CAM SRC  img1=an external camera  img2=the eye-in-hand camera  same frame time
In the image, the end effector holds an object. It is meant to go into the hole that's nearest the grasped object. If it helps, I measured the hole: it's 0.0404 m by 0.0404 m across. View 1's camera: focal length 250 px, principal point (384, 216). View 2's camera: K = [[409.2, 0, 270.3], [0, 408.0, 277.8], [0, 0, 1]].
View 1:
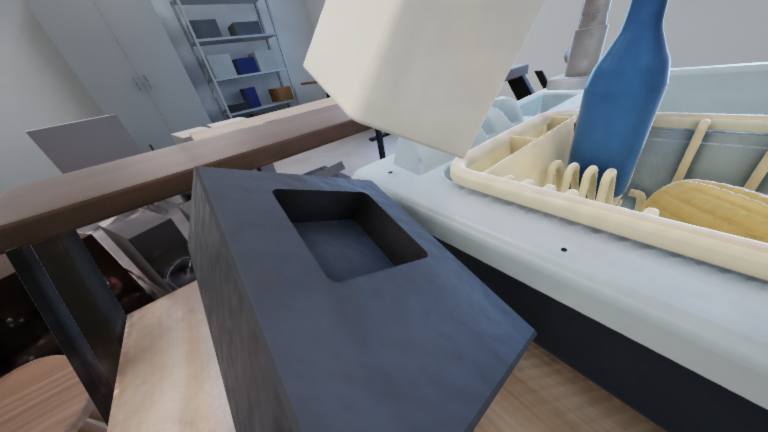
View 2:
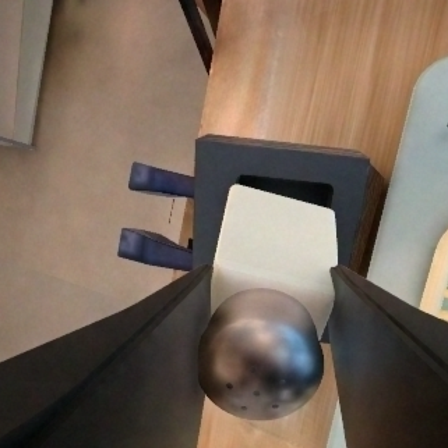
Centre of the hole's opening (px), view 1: (353, 223)
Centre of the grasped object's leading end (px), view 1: (383, 115)
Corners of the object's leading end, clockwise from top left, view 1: (299, 69), (399, 112), (467, 161), (350, 122)
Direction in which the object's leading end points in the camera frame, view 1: [-0.42, 0.78, 0.46]
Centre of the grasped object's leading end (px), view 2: (270, 244)
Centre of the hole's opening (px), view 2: (280, 226)
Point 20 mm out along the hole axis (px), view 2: (279, 241)
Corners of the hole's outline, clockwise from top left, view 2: (236, 173), (334, 184), (320, 274), (230, 264)
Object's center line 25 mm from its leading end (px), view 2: (267, 274)
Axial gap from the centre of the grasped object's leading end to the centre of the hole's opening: 34.2 mm
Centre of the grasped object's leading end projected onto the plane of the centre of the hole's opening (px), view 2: (273, 218)
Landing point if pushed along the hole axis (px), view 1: (340, 218)

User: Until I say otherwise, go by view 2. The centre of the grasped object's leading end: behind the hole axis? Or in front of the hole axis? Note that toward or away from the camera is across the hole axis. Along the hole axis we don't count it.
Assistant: In front

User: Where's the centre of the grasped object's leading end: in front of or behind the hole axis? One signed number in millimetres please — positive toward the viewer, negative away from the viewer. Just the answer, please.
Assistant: 3.4

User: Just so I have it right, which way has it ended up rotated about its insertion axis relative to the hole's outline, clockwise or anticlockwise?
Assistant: Clockwise

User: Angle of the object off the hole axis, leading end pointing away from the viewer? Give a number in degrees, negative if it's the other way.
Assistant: -2.0

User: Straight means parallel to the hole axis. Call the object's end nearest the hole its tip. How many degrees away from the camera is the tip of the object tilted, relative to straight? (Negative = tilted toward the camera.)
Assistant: -2.0°

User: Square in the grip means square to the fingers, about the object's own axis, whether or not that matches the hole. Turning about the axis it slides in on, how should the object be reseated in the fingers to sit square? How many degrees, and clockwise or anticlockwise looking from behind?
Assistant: 14.5 degrees anticlockwise

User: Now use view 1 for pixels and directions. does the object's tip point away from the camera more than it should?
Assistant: yes

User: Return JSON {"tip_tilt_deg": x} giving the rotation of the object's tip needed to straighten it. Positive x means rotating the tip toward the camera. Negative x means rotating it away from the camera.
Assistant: {"tip_tilt_deg": 1.5}

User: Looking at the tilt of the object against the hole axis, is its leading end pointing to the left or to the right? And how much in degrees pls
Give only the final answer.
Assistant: 1.3° left

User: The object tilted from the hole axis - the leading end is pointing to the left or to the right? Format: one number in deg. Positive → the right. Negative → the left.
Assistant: -1.3
